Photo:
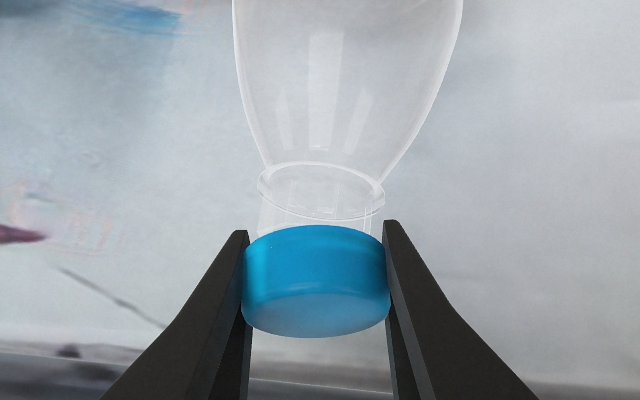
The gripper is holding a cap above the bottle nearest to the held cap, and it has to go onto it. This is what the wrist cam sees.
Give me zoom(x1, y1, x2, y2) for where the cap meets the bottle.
zoom(150, 90, 400, 340)
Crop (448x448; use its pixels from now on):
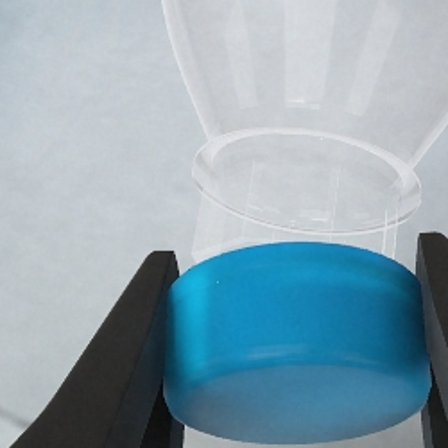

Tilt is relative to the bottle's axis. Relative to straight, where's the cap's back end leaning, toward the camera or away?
It's leaning toward the camera.

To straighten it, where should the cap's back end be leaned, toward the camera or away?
It should be leaned away from the camera.

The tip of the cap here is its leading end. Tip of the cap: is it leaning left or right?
Left.

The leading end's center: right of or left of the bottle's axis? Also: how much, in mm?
right, 0.6 mm

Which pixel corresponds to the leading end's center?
(294, 300)

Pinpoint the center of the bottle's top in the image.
(293, 276)

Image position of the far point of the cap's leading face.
(290, 349)

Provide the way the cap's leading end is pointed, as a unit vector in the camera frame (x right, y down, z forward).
[-0.03, -0.85, 0.52]

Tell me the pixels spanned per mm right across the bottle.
7.7

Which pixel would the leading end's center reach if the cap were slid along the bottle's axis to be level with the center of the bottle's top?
(298, 276)

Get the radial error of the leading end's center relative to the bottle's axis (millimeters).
0.6 mm
